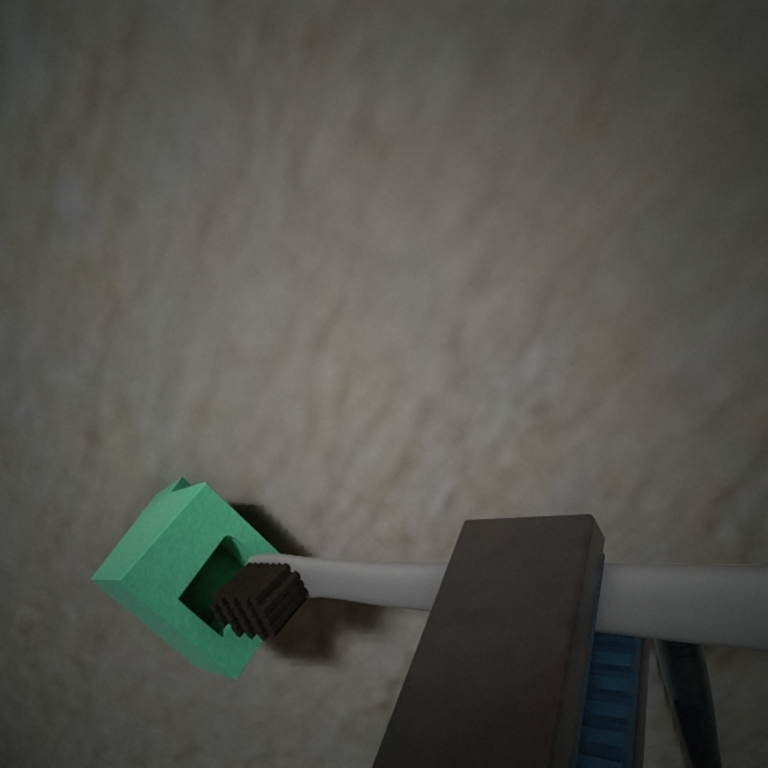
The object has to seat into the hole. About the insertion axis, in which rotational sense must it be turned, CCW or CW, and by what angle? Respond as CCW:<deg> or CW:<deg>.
CCW:13.9

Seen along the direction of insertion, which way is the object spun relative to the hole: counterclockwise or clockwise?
It's spun clockwise.

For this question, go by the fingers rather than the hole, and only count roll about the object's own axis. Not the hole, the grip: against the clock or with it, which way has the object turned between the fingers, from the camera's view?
with

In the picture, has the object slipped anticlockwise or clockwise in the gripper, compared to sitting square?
clockwise

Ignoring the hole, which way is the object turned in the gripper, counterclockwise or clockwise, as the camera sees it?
It's turned clockwise in the gripper.

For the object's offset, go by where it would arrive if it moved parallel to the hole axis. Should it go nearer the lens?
No

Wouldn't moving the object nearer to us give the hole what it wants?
No

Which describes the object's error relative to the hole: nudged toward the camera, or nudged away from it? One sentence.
It's nudged toward the camera.

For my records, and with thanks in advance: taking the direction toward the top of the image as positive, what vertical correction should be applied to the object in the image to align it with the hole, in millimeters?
+2 mm

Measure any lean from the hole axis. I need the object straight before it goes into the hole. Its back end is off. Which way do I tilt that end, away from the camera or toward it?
Toward the camera.

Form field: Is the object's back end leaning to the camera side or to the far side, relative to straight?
The back end leans 13.7° to the far side.
